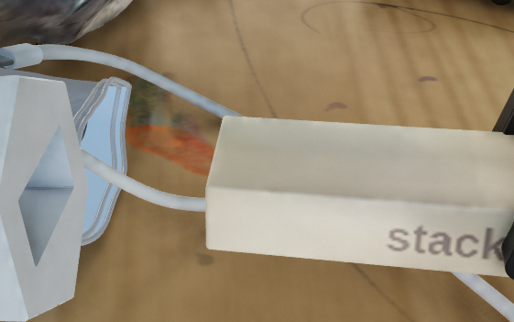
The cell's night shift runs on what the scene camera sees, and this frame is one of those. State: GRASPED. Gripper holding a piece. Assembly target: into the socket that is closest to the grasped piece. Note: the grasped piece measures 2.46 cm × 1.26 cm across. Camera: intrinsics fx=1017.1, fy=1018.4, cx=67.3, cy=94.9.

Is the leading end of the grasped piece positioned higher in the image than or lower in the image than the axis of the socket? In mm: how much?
2 mm higher

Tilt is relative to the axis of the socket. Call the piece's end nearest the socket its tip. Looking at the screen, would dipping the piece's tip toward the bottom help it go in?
Yes

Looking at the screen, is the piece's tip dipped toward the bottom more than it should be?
No

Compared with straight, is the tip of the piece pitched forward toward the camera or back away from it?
The tip is pitched forward toward the camera.

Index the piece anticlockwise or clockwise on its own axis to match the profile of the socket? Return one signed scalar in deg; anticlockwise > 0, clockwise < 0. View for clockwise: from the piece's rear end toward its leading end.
0

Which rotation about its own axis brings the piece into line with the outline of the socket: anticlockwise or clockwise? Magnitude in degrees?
0°

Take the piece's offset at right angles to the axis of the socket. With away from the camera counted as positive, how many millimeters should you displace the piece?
-1 mm

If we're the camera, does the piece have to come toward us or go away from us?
toward us
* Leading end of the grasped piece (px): (214, 179)
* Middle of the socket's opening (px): (48, 193)
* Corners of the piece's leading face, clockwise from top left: (222, 114), (223, 172), (205, 250), (204, 187)
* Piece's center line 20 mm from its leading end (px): (332, 188)
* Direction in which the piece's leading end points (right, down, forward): [-0.97, -0.05, 0.25]
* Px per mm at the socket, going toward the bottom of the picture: 5.5
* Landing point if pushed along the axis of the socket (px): (50, 183)
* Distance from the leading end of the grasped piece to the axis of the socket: 2 mm
